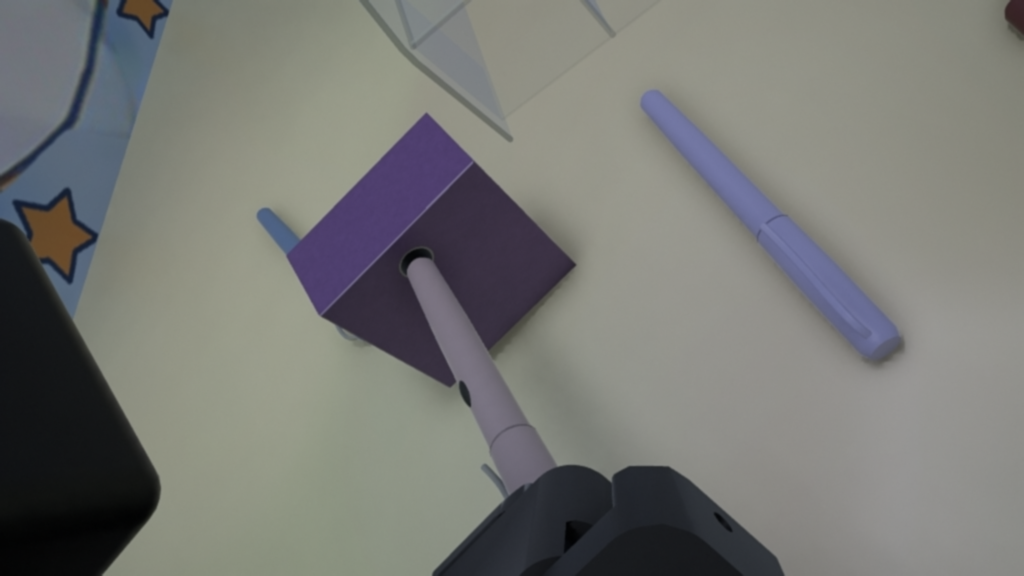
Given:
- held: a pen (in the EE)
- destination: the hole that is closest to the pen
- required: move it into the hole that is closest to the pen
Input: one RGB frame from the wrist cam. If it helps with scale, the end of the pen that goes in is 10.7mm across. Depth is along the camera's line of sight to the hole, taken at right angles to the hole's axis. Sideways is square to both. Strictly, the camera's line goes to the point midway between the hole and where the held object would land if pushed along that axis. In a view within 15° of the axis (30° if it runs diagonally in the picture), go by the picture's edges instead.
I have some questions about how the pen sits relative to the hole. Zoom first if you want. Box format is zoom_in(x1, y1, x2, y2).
zoom_in(360, 210, 510, 360)
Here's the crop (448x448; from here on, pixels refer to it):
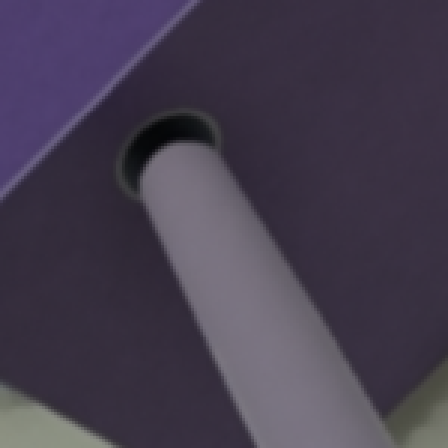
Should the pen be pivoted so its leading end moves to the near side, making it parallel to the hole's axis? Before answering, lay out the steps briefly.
If it were straight, the pen would be seen about 45° from end-on
It's seen about 37° from end-on
Its rear end leans 45 - 37 = 8° to the near side, so its leading end points to the far side
Answer: yes
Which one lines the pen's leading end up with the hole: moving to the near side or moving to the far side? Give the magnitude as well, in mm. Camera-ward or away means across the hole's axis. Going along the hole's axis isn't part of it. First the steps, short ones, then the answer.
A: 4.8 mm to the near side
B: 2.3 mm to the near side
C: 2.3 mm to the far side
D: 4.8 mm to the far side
Leading end at (178, 171), hole at (169, 156)
Gap along the axis ≈ 7.6 mm
Pushed straight in, it lands at (150, 133)
Its miss has a component of 30.0 px to the near side
Scale that way ≈ 6.21 px/mm
Offset = 30.0 / 6.21 = 4.8 mm
Answer: D
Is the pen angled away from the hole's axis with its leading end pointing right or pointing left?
right
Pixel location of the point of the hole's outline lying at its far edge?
(190, 185)
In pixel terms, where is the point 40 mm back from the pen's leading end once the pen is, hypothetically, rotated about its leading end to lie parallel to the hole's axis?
(344, 395)
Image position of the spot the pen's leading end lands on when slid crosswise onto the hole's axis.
(197, 194)
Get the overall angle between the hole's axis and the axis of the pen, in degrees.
10°
